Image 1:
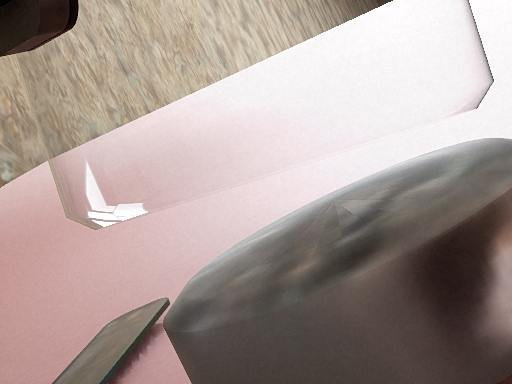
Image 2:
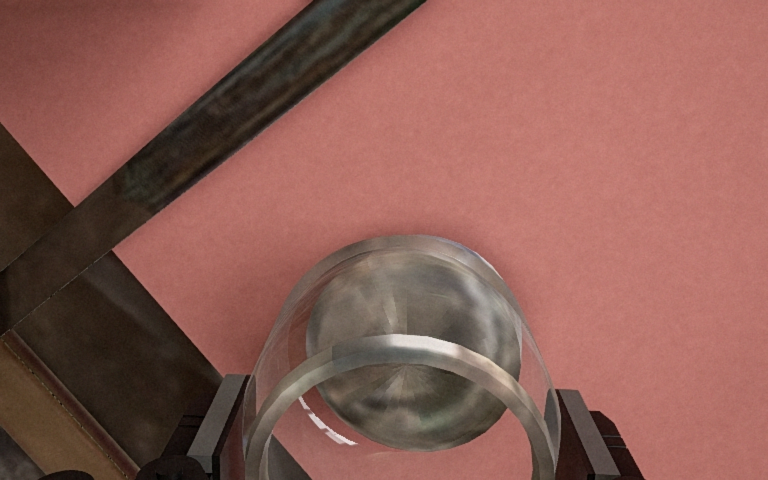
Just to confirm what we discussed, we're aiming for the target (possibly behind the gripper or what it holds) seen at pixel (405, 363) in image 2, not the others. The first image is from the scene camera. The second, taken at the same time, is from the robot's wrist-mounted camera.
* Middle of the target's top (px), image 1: [333, 203]
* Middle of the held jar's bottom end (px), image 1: [285, 169]
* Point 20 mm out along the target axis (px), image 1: [281, 95]
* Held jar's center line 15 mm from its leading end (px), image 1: [259, 85]
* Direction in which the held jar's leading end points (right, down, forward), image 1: [0.30, 0.95, 0.02]
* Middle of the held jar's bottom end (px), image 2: [401, 353]
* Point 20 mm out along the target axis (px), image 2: [393, 395]
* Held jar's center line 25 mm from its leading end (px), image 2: [400, 396]
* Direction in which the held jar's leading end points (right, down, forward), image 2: [0.03, -0.29, 0.96]
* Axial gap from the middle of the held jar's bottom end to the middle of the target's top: 8 mm
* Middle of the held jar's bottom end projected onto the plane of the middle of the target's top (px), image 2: [405, 342]
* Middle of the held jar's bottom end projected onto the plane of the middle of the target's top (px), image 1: [305, 210]

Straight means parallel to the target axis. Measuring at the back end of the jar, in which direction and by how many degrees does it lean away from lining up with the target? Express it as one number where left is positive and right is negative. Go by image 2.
-10°

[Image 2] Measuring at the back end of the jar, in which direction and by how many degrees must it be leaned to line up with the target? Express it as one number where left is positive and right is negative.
+10°

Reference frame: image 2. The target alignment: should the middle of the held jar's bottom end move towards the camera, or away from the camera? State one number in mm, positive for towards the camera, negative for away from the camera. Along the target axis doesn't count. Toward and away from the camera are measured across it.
-7

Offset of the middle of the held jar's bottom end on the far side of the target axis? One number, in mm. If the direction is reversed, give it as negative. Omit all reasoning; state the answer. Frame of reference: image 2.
-7

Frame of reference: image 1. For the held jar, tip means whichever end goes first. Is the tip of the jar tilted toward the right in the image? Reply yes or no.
no
